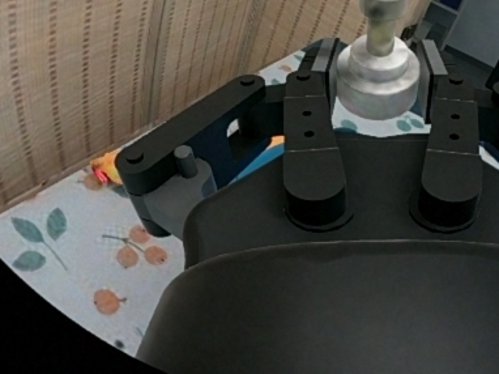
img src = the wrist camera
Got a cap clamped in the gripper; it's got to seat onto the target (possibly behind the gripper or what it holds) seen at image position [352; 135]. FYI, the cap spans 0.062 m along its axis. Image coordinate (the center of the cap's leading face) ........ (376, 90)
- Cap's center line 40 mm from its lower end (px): (382, 16)
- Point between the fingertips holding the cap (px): (378, 63)
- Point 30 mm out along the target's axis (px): (377, 86)
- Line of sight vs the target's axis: 55.5 degrees
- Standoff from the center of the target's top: 29 mm
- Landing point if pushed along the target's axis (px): (353, 138)
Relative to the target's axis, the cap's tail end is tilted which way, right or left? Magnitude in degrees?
Left, 15.0 degrees
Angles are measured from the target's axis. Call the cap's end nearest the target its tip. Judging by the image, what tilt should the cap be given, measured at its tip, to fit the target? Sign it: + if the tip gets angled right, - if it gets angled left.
-15.0°
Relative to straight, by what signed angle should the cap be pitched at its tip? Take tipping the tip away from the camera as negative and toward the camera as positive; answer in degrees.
+20.7°
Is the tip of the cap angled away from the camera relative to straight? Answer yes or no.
yes
